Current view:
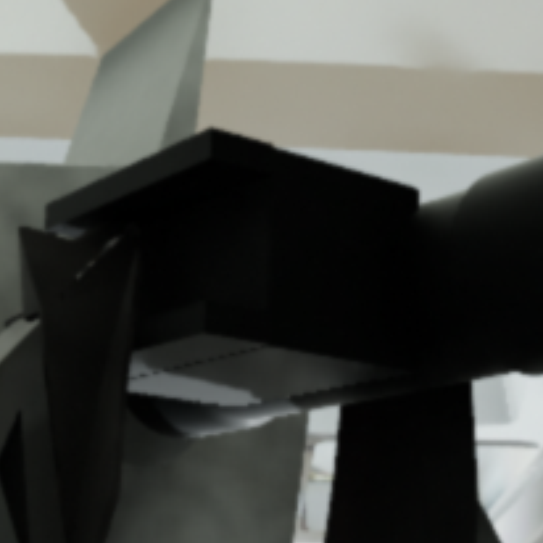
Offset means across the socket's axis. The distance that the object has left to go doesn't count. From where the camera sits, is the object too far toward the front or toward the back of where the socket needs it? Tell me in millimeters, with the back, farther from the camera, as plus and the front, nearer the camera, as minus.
+2.5 mm
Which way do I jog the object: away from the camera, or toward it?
toward
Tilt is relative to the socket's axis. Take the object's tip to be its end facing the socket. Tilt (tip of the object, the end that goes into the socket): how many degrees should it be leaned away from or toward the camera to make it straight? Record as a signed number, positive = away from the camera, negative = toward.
-9°
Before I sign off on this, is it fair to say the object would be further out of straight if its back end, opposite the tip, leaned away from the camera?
No
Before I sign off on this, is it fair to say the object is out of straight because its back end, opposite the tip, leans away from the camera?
No
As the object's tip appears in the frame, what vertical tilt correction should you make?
Tip tilted down
